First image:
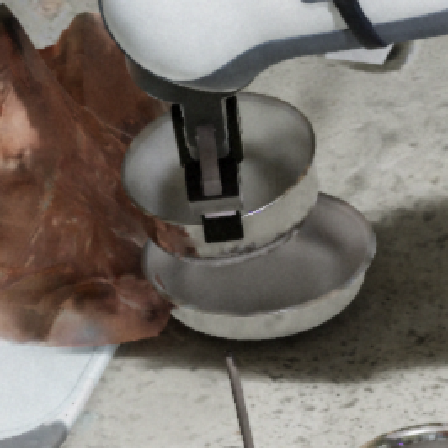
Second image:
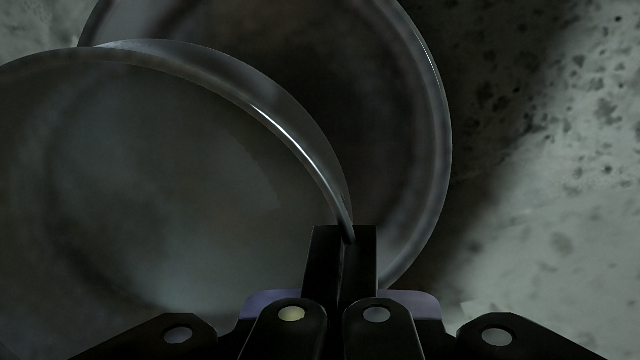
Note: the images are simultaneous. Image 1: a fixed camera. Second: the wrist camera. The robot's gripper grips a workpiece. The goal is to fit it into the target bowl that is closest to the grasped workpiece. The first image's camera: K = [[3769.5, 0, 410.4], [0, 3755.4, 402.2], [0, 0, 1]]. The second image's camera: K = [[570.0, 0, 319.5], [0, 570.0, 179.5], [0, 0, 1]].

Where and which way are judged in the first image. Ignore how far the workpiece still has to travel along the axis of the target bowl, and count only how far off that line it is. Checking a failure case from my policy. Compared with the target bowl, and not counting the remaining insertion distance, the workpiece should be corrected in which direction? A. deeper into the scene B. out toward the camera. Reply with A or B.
B

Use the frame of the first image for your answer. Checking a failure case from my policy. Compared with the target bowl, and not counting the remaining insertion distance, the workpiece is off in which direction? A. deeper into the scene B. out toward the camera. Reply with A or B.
A

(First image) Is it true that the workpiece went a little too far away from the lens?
Yes

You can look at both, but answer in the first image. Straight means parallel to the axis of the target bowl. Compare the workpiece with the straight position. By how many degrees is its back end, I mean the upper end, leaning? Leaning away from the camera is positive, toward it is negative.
-8.3°

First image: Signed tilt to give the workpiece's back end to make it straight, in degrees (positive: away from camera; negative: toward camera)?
+8.3°

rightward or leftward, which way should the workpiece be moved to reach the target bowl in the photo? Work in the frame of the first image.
rightward

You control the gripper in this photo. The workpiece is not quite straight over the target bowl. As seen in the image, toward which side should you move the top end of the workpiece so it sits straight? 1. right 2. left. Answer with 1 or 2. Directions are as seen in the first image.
1
